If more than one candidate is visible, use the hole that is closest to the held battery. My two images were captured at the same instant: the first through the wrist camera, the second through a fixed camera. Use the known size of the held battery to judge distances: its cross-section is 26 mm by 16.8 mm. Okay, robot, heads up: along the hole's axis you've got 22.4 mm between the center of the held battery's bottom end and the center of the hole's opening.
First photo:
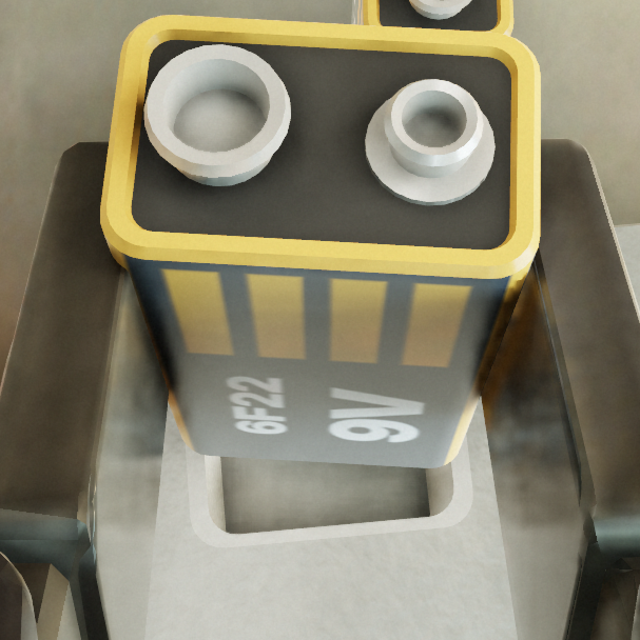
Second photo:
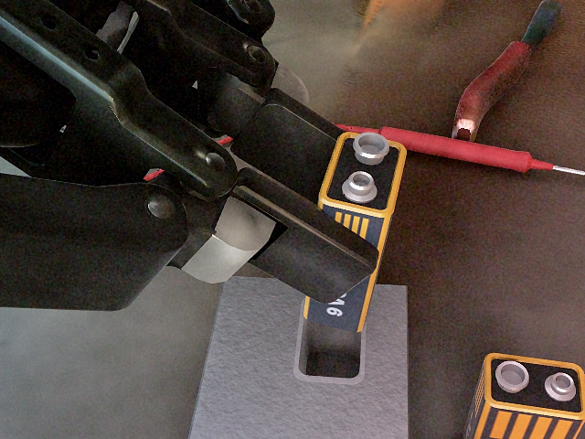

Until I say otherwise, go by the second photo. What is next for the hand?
Tilt the held battery's upper end 6° left, pivoting on its bottom. Turn it 9° counterclockwise, as seen from its upper end. Move the held battery 0.3 cm left. Then guide it straight in.
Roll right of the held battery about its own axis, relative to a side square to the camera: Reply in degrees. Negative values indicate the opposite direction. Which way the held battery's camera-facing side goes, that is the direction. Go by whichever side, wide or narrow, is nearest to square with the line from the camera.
-3
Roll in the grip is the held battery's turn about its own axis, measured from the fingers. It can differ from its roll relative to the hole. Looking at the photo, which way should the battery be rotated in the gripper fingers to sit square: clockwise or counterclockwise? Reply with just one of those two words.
counterclockwise
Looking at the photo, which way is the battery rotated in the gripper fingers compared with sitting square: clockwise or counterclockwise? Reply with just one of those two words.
clockwise
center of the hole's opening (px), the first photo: x=326, y=445
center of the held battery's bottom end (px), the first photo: x=324, y=377
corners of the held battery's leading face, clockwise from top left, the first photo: x=194, y=286, x=465, y=302, x=460, y=472, x=176, y=455
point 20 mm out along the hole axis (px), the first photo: x=328, y=410
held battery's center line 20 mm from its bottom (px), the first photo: x=324, y=295
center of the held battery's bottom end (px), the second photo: x=341, y=290
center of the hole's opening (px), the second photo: x=331, y=337
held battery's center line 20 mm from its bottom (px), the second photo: x=350, y=242
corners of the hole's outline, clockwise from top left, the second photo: x=305, y=299, x=362, y=303, x=359, y=379, x=297, y=374
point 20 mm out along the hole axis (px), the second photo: x=331, y=296
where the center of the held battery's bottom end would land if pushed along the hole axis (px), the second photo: x=340, y=337
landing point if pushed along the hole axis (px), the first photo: x=322, y=421
